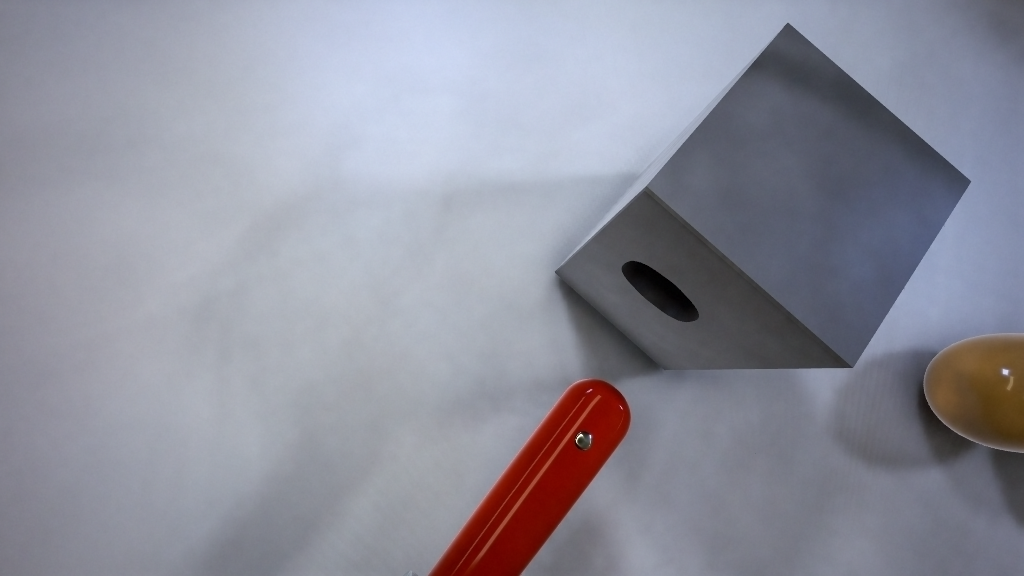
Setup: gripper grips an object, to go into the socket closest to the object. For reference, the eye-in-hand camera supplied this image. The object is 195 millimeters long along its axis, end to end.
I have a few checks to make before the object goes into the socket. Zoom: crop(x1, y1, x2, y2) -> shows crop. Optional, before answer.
crop(420, 156, 840, 576)
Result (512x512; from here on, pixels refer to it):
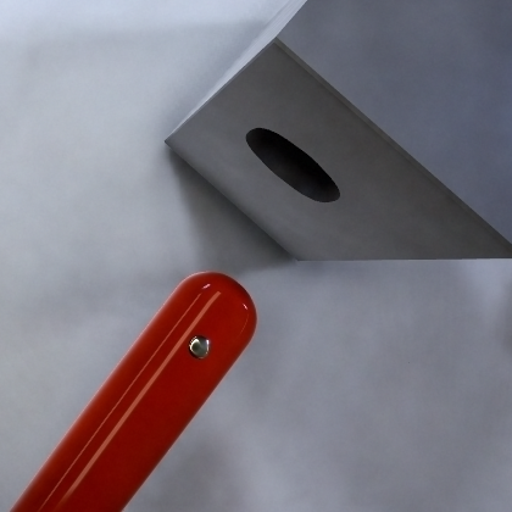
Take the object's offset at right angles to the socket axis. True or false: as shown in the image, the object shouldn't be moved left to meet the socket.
False
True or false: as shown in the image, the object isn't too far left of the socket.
True
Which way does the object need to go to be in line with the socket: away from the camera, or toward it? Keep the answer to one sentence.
It needs to go toward the camera.
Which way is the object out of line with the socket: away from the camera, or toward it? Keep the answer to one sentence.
It is out of line away from the camera.
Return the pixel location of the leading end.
[236, 282]
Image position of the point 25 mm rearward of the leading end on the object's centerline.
[166, 374]
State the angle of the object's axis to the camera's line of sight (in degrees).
79
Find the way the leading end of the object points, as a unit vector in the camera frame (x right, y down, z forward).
[0.64, -0.73, 0.22]
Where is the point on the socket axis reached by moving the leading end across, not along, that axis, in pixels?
[215, 261]
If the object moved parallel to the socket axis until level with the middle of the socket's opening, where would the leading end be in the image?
[310, 187]
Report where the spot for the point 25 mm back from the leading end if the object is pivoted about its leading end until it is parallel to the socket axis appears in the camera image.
[166, 373]
